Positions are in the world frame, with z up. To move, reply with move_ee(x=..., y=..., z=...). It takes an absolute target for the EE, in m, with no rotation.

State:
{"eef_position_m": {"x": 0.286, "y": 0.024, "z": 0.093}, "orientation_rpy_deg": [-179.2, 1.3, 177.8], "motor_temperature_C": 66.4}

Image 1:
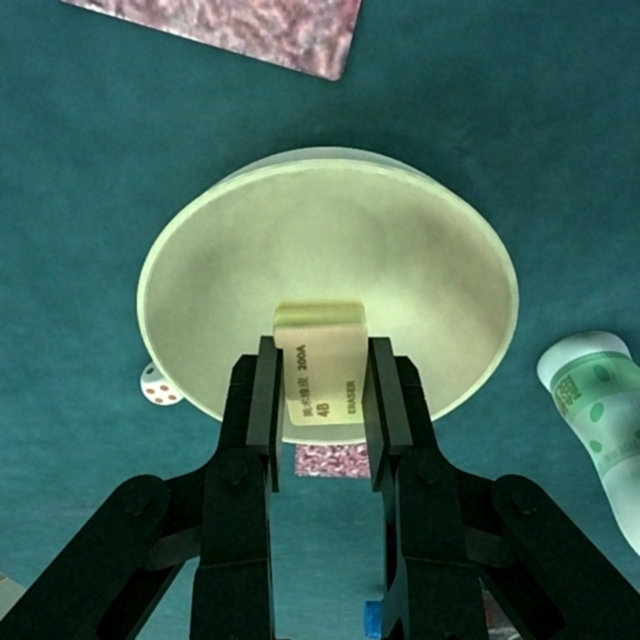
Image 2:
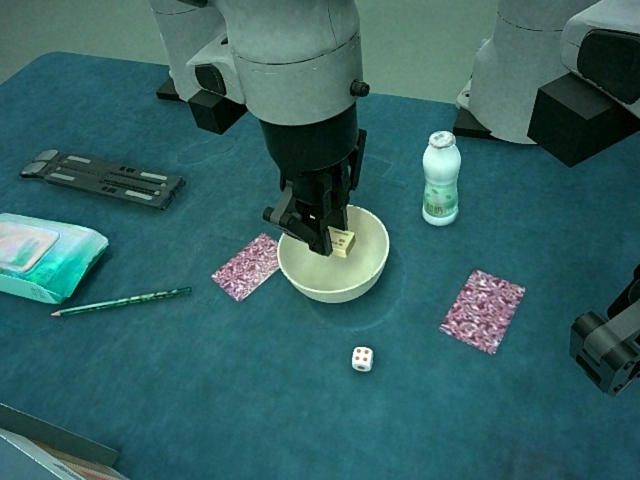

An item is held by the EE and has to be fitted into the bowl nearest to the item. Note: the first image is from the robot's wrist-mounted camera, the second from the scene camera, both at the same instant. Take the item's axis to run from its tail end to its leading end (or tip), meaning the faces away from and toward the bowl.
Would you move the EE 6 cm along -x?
move_ee(x=0.226, y=0.024, z=0.093)
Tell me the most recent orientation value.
[-179.2, 1.3, 177.8]
